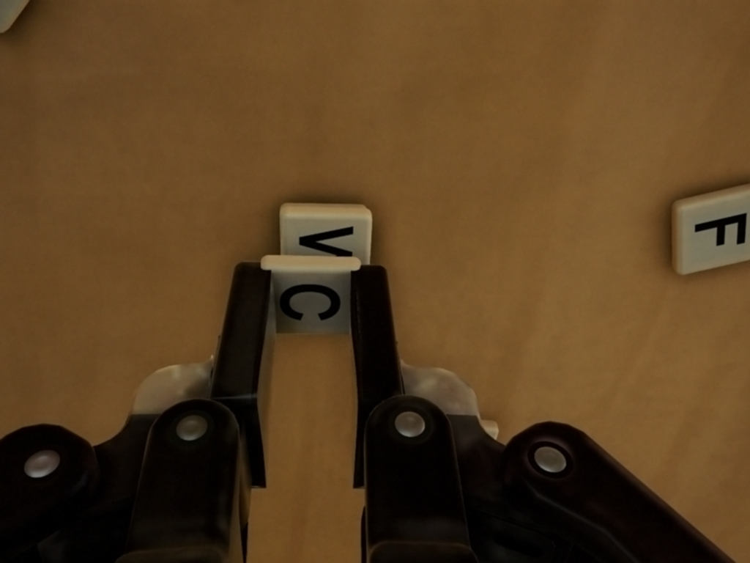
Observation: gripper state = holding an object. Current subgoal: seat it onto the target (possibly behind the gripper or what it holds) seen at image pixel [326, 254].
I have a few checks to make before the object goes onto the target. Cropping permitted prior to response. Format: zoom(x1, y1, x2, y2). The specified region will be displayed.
zoom(190, 170, 390, 370)
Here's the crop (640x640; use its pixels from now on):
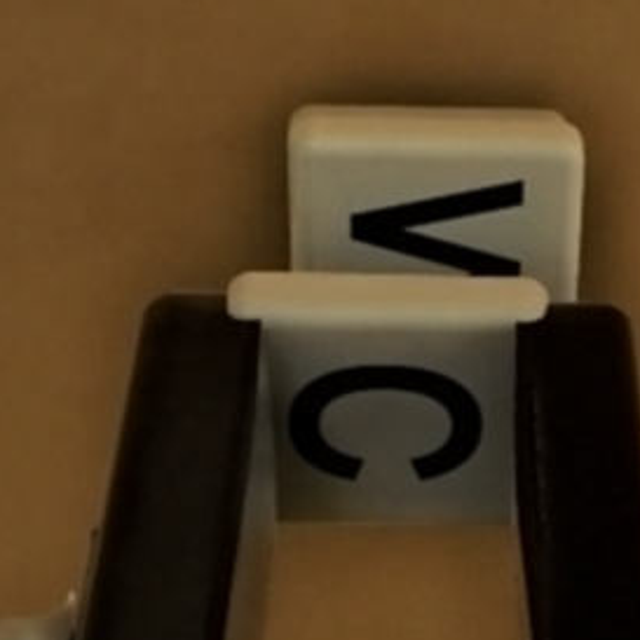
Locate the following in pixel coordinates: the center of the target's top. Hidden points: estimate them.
(438, 268)
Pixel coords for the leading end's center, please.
(387, 379)
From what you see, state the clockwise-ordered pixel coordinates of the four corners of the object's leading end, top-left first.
(227, 263), (549, 270), (531, 484), (238, 480)
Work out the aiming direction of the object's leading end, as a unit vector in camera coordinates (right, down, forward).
[-0.05, -0.70, 0.71]
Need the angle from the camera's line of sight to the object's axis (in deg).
45.2
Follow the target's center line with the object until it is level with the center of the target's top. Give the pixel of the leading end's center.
(392, 265)
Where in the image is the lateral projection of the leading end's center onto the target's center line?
(437, 382)
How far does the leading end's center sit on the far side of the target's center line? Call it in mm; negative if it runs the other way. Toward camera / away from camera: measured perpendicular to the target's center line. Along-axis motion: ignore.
0
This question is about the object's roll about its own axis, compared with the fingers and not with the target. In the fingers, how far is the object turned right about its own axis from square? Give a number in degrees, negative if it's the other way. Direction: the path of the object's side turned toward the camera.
1.0
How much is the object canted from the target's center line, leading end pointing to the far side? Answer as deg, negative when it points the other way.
-10.7
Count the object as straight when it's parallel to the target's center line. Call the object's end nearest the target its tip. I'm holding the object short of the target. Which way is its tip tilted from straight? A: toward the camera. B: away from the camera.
A
